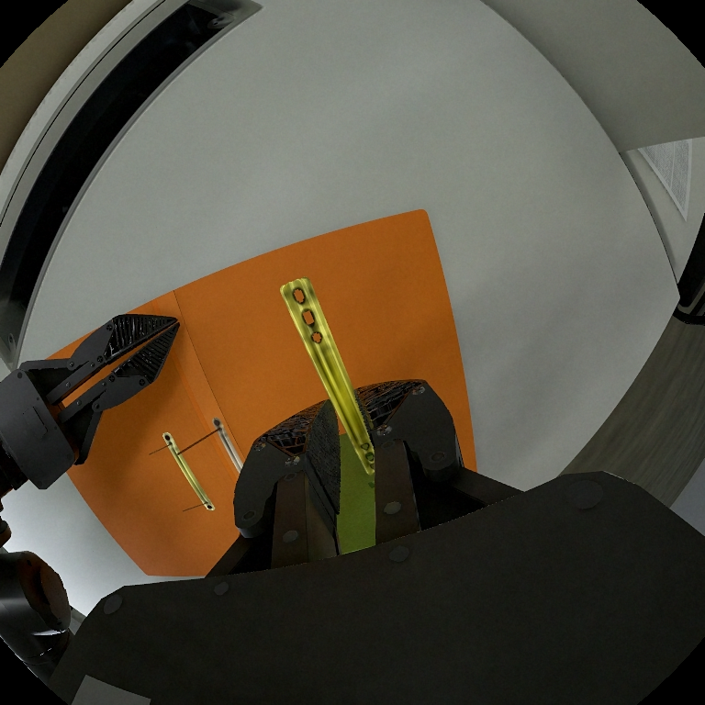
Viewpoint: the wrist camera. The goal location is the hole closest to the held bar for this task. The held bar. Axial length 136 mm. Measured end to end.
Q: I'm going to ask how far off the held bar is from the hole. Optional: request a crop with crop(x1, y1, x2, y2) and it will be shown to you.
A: crop(310, 410, 430, 530)
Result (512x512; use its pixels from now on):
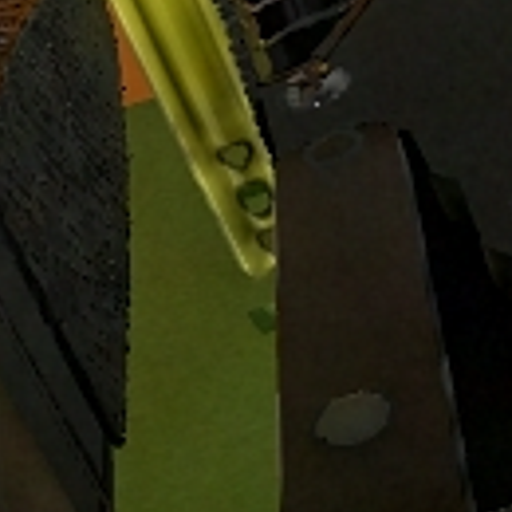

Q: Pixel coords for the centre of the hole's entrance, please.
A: (306, 306)

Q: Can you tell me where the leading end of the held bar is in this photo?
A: (286, 265)

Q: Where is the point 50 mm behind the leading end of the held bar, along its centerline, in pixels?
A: (190, 55)

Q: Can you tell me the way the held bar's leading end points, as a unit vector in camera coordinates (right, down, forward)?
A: [0.30, 0.80, 0.52]

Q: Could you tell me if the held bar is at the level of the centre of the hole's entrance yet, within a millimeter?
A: no

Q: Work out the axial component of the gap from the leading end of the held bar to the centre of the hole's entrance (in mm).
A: 7 mm

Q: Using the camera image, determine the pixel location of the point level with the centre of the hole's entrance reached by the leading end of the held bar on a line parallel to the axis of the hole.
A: (299, 298)

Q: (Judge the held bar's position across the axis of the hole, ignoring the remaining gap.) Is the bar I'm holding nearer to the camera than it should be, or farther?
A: It's farther than it should be.

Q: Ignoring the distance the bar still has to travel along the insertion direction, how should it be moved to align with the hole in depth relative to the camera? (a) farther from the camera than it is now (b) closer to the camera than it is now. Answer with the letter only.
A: b

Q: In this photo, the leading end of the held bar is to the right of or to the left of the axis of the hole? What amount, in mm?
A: left, 1 mm

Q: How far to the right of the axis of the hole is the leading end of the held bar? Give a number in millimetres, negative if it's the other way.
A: -1

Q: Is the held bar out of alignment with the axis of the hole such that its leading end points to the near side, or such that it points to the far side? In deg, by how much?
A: far side, 15.1 deg

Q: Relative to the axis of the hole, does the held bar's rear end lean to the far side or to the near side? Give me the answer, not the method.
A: near side
